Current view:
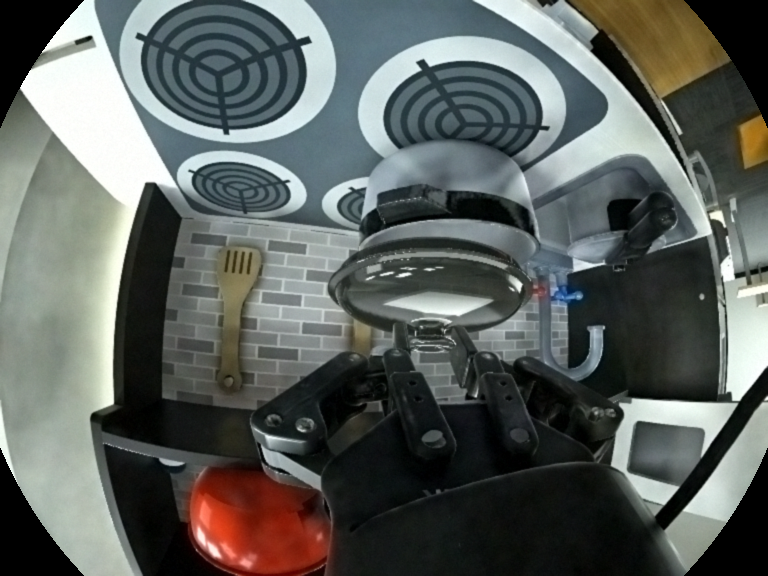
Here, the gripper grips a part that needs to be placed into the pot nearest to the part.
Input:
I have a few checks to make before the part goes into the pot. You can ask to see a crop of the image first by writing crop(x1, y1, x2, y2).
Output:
crop(290, 100, 660, 470)
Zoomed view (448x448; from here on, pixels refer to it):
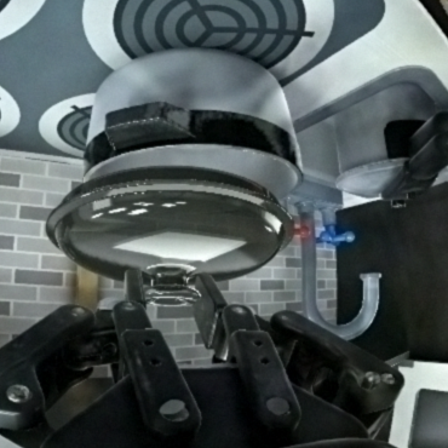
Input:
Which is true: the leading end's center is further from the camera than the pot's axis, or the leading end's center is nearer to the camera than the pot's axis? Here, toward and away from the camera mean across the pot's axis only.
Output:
Nearer
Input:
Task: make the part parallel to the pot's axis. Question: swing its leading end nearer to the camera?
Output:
Yes
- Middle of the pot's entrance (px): (192, 189)
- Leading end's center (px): (170, 225)
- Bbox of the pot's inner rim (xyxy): [88, 148, 297, 213]
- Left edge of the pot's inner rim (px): (91, 191)
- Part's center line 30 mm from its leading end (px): (169, 282)
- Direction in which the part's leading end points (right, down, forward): [0.06, -0.92, 0.38]
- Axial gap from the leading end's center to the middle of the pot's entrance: 23.4 mm
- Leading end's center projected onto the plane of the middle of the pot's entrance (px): (170, 180)
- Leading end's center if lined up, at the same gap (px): (193, 230)
